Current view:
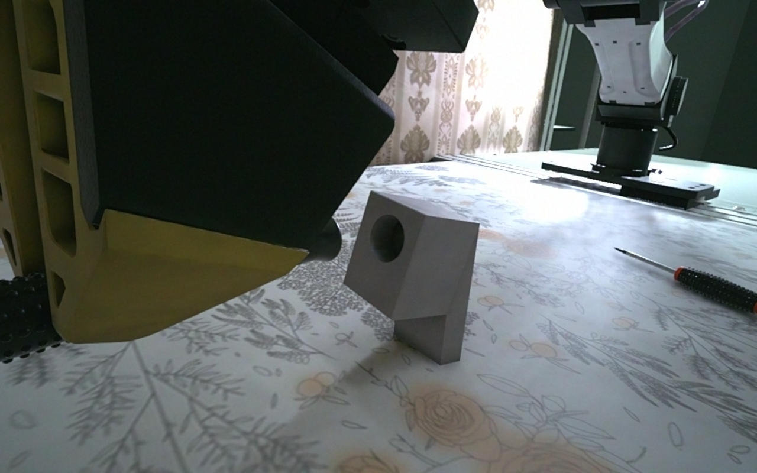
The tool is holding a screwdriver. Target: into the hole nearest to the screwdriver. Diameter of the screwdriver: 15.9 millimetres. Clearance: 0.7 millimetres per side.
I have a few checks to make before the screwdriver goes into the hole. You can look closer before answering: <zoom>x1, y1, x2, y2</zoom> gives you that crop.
<zoom>280, 160, 450, 330</zoom>
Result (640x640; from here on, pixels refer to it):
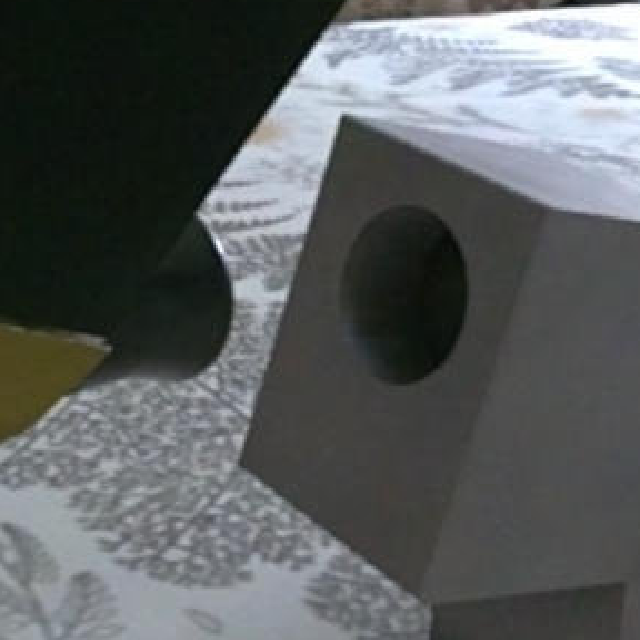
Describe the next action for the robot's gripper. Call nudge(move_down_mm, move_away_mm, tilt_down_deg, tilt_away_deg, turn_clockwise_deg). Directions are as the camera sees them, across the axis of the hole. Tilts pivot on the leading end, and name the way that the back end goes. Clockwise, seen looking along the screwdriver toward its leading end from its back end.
nudge(-0.7, -0.5, -14, 8, 0)
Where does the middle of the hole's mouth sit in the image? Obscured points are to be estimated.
(400, 294)
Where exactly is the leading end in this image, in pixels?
(174, 285)
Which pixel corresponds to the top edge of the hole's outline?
(407, 204)
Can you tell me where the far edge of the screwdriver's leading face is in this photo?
(109, 283)
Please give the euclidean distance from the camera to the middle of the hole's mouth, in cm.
14.8 cm
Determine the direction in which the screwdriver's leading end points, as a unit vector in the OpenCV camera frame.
[0.61, -0.19, 0.77]
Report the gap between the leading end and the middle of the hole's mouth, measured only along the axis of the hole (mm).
26.4 mm
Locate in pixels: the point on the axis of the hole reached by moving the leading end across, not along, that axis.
(178, 276)
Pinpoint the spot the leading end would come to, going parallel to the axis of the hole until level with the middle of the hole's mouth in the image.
(396, 302)
